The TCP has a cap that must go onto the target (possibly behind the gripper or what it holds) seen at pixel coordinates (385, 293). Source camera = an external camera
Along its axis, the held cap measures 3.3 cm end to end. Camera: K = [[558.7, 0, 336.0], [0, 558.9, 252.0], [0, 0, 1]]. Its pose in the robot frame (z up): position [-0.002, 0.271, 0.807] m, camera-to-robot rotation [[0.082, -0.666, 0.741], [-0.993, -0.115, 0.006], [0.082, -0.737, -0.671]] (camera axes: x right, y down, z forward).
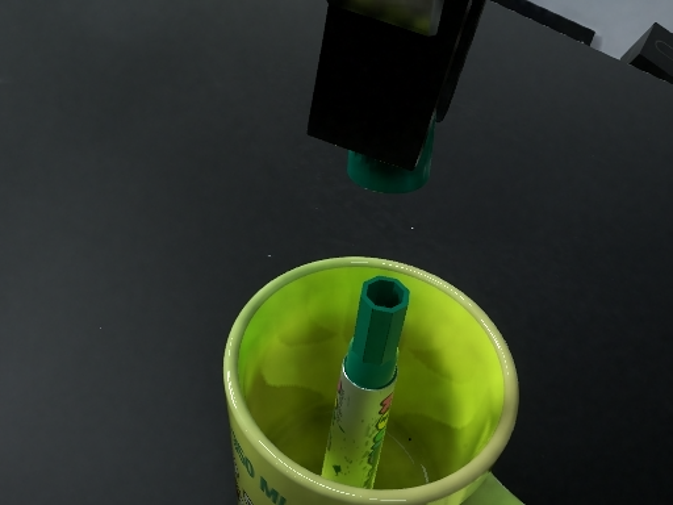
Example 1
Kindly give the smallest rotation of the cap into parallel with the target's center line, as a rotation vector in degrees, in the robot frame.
[4, -4, 0]

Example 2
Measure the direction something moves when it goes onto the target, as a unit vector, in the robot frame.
[0.00, 0.00, -1.00]

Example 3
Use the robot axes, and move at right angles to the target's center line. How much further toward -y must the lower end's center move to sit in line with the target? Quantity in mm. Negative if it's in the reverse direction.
+4

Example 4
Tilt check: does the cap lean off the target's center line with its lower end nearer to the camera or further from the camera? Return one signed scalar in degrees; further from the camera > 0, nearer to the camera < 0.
-3

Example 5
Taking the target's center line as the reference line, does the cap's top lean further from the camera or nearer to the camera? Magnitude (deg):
3° further
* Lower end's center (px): (388, 172)
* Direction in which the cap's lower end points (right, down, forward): [-0.03, 0.78, 0.62]
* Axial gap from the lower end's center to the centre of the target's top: 37 mm
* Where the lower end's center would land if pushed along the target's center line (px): (367, 292)
